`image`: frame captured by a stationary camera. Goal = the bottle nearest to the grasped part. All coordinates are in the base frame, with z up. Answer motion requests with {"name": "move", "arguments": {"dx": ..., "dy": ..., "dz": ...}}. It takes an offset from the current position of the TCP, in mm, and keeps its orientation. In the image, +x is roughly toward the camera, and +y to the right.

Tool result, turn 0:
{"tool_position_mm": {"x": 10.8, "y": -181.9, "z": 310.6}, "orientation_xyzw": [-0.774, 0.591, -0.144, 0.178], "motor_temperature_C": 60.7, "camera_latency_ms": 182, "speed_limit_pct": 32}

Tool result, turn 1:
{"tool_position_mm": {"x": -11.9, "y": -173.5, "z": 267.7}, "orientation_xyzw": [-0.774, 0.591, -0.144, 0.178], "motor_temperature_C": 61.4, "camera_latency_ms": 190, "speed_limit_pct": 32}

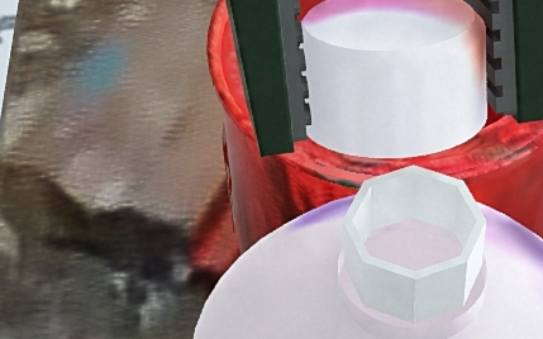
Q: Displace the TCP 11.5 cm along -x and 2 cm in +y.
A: {"name": "move", "arguments": {"dx": -115.0, "dy": 20.0, "dz": 0.0}}
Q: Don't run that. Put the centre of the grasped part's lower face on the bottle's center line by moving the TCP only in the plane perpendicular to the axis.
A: {"name": "move", "arguments": {"dx": 4.6, "dy": 3.6, "dz": 0.0}}
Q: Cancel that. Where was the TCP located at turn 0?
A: {"x": 10.8, "y": -181.9, "z": 310.6}
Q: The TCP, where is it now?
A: {"x": -11.9, "y": -173.5, "z": 267.7}
